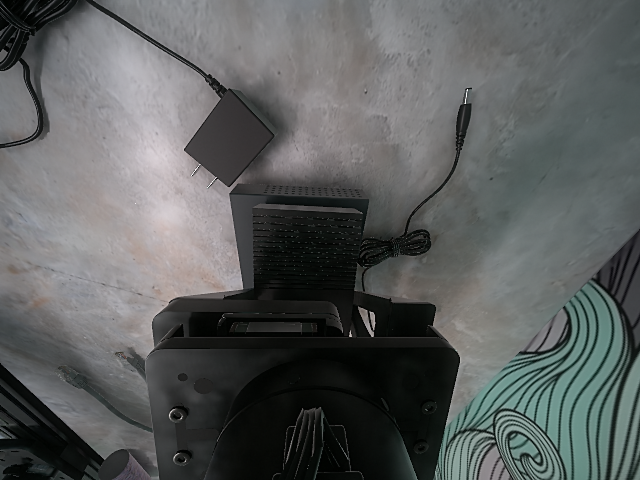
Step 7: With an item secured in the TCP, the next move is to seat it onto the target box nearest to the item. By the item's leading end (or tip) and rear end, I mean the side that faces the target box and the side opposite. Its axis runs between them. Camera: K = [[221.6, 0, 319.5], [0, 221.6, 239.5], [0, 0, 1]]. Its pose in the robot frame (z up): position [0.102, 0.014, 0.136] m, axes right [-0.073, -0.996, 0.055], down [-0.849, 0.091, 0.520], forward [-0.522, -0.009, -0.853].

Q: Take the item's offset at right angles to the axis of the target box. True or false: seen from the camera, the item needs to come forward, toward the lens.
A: False
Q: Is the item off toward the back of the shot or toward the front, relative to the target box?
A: Toward the front
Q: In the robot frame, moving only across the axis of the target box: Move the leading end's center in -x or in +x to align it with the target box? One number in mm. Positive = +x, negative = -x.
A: -5.4
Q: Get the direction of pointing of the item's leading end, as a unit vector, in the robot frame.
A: [-0.28, 0.05, -0.96]
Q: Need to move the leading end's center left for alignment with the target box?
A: Yes
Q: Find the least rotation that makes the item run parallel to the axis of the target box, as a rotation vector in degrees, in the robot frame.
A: [-3, -16, 0]
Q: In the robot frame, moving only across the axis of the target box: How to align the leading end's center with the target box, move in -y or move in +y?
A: +y
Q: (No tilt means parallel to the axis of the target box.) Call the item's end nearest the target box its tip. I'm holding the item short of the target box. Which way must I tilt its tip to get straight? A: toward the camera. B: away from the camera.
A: A
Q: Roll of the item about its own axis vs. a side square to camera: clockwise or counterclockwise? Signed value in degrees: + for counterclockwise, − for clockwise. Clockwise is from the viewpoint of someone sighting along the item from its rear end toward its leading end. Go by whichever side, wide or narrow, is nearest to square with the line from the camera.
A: -3
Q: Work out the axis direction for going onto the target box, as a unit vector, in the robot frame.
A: [0.00, 0.00, -1.00]
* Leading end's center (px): (303, 294)
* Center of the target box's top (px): (299, 281)
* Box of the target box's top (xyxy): [228, 193, 370, 336]
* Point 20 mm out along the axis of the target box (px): (298, 297)
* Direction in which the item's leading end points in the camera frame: [-0.08, -0.26, 0.96]
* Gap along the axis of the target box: 22.5 mm
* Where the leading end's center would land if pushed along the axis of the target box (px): (303, 275)
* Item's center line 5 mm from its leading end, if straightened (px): (303, 299)
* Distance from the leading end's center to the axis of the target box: 7.3 mm
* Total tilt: 16 degrees
